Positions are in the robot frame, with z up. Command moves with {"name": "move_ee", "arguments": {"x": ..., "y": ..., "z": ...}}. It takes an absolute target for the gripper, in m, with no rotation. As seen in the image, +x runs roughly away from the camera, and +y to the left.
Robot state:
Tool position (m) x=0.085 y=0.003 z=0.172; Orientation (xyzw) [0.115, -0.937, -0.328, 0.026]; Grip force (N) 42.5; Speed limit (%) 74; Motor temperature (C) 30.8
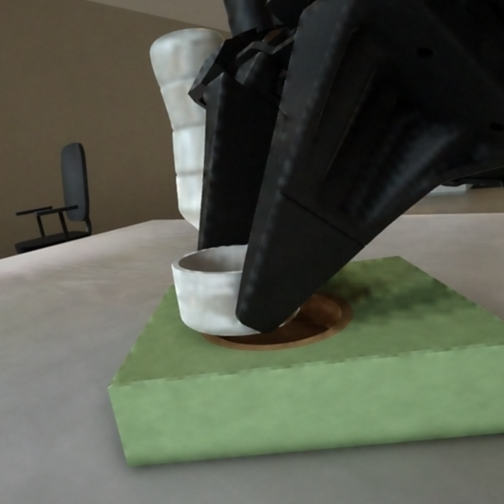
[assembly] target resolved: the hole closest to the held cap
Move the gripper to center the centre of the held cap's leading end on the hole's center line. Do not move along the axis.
{"name": "move_ee", "arguments": {"x": 0.082, "y": -0.007, "z": 0.172}}

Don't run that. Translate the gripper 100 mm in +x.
{"name": "move_ee", "arguments": {"x": 0.185, "y": 0.003, "z": 0.172}}
